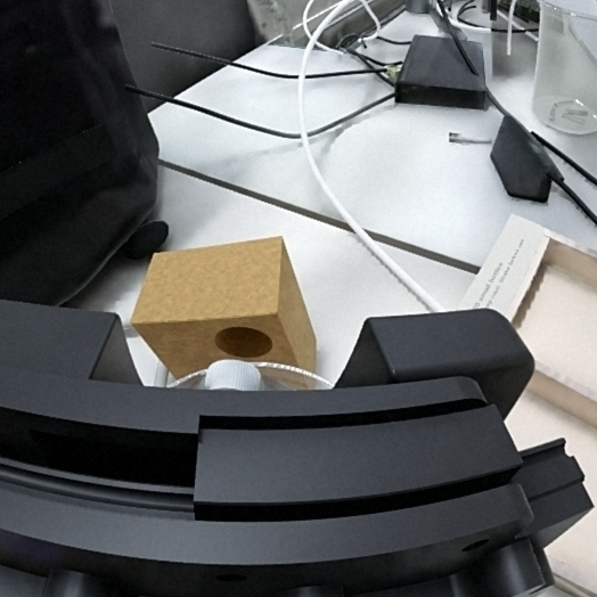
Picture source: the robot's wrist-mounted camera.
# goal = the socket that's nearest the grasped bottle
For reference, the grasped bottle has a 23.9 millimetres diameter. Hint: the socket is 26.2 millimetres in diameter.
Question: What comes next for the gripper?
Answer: Swing the grasped bottle's tail end 5.9 degrees further from the camera, pivoting on its leading end. Move the grasped bottle 2.1 mm to the right and 13.4 mm further from the camera. Then slide it straight in.

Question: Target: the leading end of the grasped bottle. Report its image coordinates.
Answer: (233, 373)

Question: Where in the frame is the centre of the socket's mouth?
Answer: (243, 343)

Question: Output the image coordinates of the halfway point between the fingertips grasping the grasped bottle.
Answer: (229, 384)

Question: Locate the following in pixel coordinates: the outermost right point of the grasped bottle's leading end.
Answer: (260, 377)

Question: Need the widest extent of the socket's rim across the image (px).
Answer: 59

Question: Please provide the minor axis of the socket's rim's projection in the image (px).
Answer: 30

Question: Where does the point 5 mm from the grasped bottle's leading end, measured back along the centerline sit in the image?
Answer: (232, 384)

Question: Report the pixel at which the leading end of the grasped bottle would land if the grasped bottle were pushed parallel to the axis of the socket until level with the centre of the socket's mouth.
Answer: (241, 326)

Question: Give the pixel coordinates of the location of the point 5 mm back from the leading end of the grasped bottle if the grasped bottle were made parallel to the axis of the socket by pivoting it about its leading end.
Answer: (232, 384)
